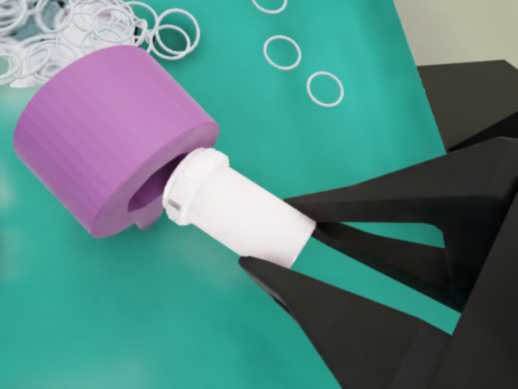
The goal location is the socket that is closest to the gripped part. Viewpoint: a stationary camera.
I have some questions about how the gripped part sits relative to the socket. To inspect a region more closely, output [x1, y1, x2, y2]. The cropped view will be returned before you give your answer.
[70, 60, 330, 320]
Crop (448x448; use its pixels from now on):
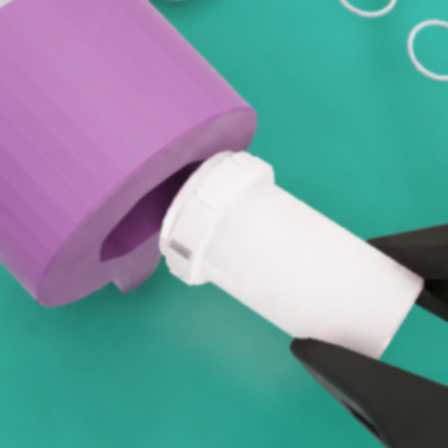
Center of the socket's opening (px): [157, 210]
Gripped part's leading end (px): [197, 202]
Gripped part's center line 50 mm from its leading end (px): [392, 330]
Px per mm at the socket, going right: 4.8
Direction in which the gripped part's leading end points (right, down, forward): [-0.83, -0.53, 0.14]
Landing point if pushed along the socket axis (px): [184, 188]
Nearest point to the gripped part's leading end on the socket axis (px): [170, 224]
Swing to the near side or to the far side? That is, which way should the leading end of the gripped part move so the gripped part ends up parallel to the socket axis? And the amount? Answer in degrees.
Near side, 7.9°
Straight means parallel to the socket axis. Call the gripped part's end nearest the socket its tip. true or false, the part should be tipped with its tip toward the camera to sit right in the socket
true
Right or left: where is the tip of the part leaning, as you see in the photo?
left
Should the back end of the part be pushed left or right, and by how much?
Left, 12.2°
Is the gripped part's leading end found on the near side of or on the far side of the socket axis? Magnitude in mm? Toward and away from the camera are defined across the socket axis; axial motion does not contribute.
Far side, 1.5 mm
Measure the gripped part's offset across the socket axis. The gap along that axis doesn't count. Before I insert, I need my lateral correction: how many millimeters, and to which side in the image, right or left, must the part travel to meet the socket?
7.2 mm, left
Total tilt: 14.5°
